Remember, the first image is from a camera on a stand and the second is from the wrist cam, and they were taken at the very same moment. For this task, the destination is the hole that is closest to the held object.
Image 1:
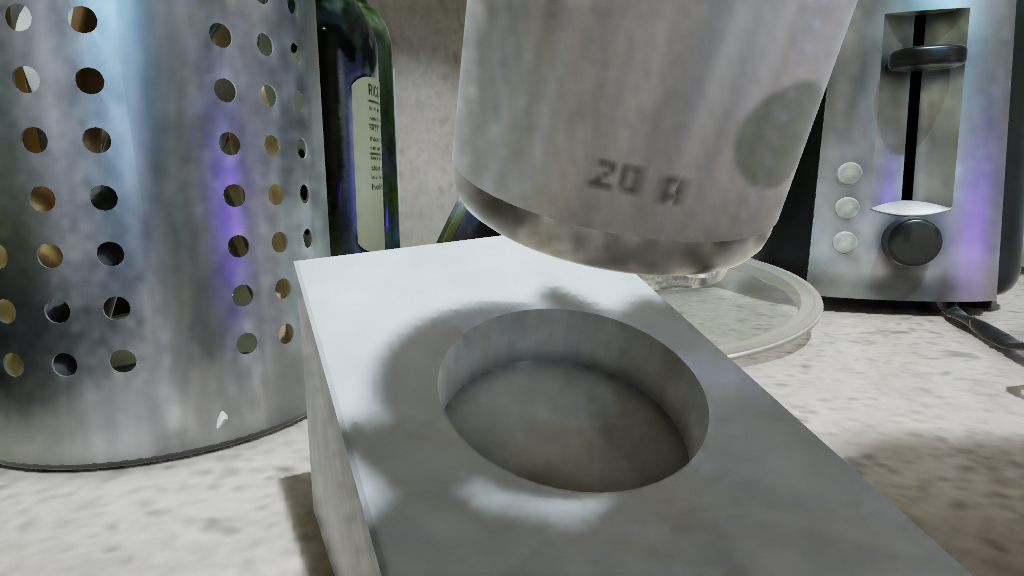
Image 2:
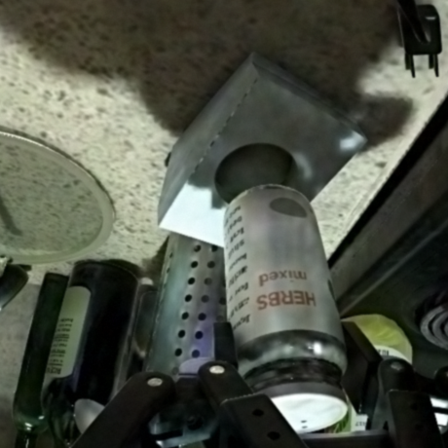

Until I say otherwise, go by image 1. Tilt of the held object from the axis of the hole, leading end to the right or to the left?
left

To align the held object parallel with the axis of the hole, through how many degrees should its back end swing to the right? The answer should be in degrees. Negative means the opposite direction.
-2

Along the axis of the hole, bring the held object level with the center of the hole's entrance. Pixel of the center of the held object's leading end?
(573, 383)

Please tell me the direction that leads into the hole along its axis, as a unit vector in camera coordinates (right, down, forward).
[-0.09, 0.85, 0.53]

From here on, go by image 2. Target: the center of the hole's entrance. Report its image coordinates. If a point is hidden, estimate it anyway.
(256, 178)

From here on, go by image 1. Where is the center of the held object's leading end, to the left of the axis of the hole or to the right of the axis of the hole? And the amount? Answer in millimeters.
right, 0.1 mm

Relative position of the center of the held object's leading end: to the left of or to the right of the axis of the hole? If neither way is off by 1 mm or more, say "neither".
neither

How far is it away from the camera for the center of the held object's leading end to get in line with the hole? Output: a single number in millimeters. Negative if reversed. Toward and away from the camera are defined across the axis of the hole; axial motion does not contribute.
-0.1

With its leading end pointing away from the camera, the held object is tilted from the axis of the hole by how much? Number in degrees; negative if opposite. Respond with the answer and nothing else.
-5

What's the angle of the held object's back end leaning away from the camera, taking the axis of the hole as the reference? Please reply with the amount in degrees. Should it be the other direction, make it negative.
5

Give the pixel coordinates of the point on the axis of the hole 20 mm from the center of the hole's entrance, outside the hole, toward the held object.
(590, 287)

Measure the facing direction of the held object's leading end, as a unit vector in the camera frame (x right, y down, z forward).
[-0.14, 0.88, 0.46]

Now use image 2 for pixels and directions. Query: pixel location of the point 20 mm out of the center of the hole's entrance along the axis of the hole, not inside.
(263, 200)

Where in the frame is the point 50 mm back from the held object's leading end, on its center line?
(280, 295)

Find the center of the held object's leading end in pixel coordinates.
(268, 216)

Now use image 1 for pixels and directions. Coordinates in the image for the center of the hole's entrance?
(572, 383)

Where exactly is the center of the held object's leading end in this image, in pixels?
(603, 214)

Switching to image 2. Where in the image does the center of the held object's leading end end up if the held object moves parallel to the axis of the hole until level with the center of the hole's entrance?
(256, 178)
